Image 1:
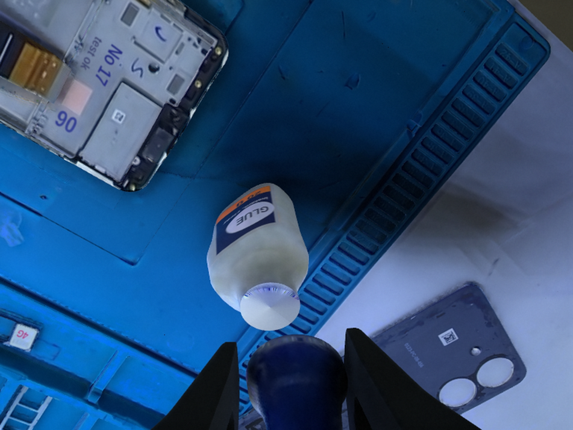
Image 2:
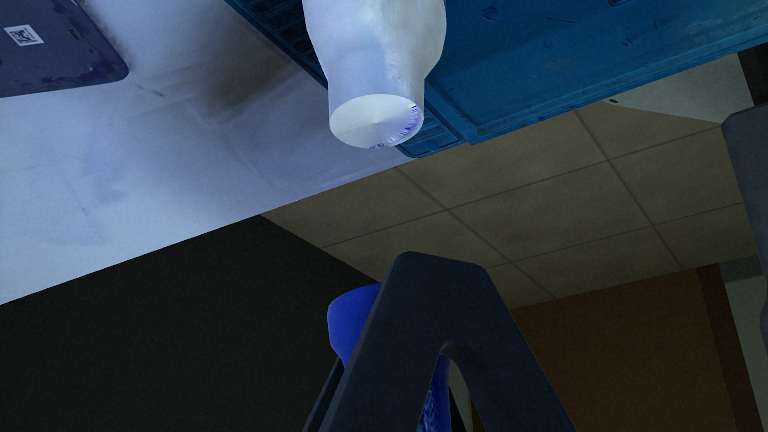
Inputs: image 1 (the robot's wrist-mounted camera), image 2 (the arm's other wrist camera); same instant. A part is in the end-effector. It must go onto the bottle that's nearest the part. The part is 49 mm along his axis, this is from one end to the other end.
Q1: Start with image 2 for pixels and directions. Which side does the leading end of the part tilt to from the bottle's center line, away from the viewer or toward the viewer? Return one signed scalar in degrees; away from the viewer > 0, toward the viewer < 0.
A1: -1.2
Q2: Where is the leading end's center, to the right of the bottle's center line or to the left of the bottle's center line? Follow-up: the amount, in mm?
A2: 1.6 mm right
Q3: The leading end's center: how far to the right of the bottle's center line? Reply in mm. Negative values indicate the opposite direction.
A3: 1.6
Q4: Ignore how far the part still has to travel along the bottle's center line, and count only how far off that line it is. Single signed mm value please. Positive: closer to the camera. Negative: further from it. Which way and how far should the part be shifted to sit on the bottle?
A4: 5.2
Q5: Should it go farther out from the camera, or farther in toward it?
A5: Farther in toward the camera, 5.2 mm.
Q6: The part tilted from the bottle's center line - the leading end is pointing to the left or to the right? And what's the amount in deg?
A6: 2.9° left
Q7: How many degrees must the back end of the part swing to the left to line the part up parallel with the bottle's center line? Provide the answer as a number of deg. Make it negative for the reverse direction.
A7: 2.9
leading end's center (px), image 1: (295, 372)
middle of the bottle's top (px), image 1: (269, 307)
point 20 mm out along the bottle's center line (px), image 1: (273, 350)
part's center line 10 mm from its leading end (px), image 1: (299, 402)
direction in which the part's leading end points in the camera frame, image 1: [-0.08, -0.33, 0.94]
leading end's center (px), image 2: (392, 304)
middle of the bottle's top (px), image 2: (375, 122)
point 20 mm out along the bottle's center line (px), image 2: (379, 222)
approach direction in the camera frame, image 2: [-0.04, -0.89, 0.45]
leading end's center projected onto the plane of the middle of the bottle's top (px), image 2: (385, 138)
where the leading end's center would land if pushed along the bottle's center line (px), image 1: (283, 296)
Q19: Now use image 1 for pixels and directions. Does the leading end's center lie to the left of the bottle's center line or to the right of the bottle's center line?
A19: right
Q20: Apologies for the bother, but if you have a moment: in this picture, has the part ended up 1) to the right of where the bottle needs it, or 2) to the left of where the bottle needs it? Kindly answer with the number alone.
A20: 1
